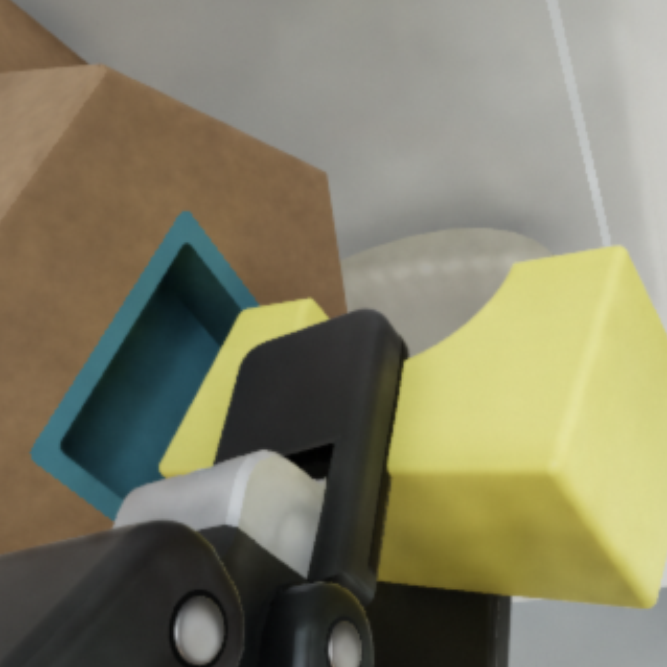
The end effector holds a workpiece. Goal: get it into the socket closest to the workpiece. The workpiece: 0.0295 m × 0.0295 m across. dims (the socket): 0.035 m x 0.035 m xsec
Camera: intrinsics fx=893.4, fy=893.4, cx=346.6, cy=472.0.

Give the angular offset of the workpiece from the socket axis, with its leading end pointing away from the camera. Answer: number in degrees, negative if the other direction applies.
7
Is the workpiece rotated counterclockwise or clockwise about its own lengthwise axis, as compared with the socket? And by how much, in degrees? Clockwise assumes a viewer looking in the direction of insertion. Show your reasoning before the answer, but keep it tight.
Across its leading end, its midline runs from (220, 526) to (296, 368)
Matched to the socket, that would run from (223, 528) to (294, 365)
So it's rolled about 3° clockwise
So: 3 degrees clockwise
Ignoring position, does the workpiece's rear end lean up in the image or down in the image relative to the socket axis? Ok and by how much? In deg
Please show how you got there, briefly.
Leading end at (260, 444)
50 mm back along its center line: (558, 435)
If it were straight, that would be at (569, 514)
The difference has a component of 74.0 px up in the image
At about 8.31 px/mm, that's 74.0 / 8.31 = 8.9 mm
Its rear end leans asin(8.9 / 50) = 10° that way, so its leading end points down in the image
So: 10 degrees up
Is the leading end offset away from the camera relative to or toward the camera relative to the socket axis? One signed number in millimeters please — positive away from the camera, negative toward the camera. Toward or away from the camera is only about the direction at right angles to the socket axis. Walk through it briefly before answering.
Leading end at (260, 444), socket at (194, 409)
Gap along the axis ≈ 6.7 mm
Pushed straight in, it lands at (228, 436)
Its miss has a component of 39.1 px away from the camera
Scale that way ≈ 4.44 px/mm
Offset = 39.1 / 4.44 = 8.8 mm
So: 8.8
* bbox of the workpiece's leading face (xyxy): [152, 307, 346, 574]
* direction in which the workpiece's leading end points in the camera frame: [-0.76, 0.00, 0.65]
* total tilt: 13 degrees
